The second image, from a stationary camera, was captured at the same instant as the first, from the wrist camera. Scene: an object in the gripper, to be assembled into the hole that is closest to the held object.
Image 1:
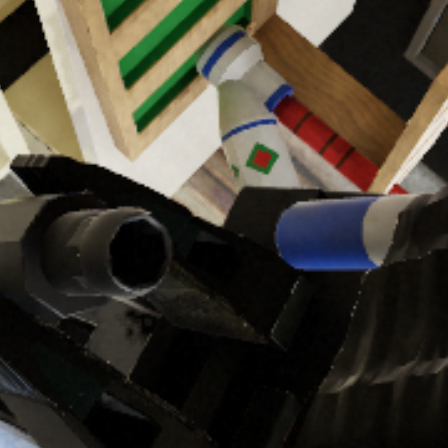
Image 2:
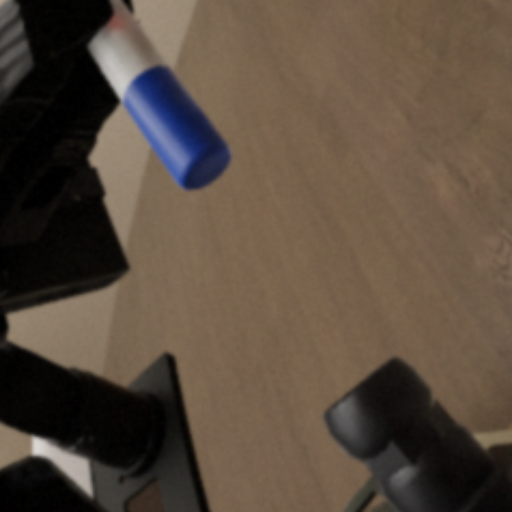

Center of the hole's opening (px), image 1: x=139, y=251
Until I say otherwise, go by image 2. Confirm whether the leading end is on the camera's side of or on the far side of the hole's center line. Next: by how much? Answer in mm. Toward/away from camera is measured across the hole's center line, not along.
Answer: 2.0 mm to the camera's side
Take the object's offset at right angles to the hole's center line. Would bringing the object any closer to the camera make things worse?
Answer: Yes
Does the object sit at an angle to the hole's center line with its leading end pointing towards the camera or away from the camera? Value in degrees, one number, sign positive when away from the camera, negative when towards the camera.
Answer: -1.4
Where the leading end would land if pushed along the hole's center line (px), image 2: x=369, y=377
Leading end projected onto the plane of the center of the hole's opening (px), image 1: x=150, y=241
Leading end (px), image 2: x=208, y=171
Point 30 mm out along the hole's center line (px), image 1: x=262, y=249
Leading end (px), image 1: x=297, y=235
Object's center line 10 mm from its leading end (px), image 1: x=348, y=234
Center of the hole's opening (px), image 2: x=359, y=385
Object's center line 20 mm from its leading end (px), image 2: x=140, y=75
